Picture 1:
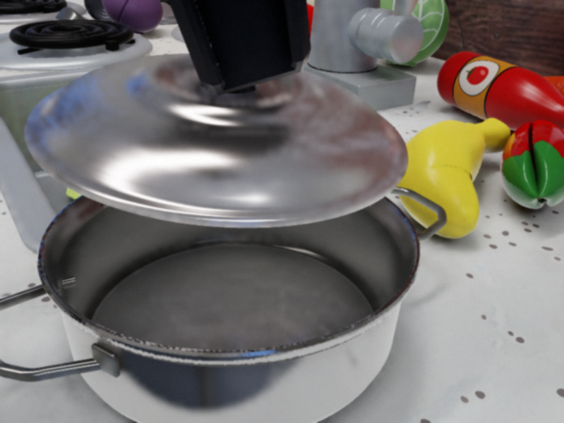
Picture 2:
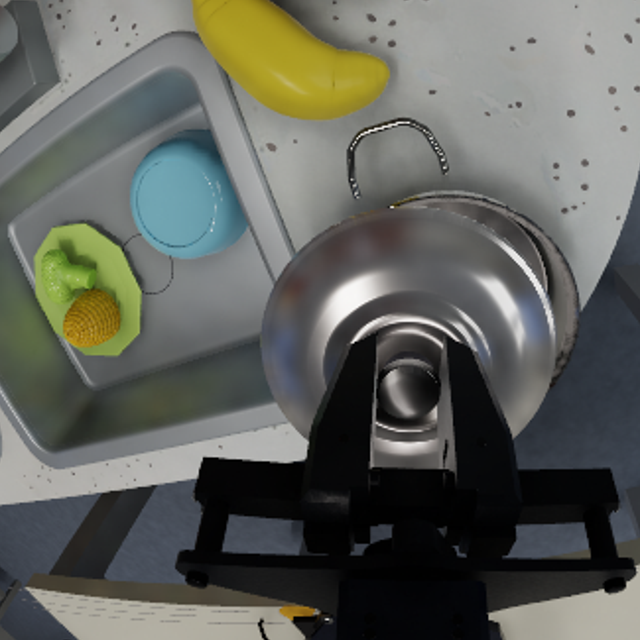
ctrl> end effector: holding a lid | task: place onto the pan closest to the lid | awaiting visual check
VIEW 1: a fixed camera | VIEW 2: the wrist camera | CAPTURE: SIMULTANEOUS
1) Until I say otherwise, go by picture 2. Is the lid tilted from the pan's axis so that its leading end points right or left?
Left
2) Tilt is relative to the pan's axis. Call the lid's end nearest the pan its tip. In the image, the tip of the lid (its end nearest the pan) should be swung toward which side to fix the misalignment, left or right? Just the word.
right
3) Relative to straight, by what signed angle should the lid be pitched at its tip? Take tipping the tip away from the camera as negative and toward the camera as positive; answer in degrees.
+4°
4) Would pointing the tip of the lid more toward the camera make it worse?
No
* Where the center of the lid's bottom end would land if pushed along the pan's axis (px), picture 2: (413, 326)
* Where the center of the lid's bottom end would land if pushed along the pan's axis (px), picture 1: (226, 205)
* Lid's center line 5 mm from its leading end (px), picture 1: (226, 111)
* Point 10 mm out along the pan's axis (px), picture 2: (447, 339)
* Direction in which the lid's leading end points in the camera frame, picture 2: [-0.02, -0.43, 0.90]
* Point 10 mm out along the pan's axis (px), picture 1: (233, 193)
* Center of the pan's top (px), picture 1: (234, 226)
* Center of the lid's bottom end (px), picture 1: (224, 129)
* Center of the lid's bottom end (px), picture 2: (408, 356)
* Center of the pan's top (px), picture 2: (448, 327)
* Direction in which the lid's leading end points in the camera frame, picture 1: [-0.12, 0.85, 0.51]
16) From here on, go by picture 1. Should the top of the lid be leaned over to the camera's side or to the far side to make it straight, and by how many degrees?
To the far side, 3 degrees.
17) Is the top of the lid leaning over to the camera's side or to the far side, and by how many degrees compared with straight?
To the camera's side, 3 degrees.
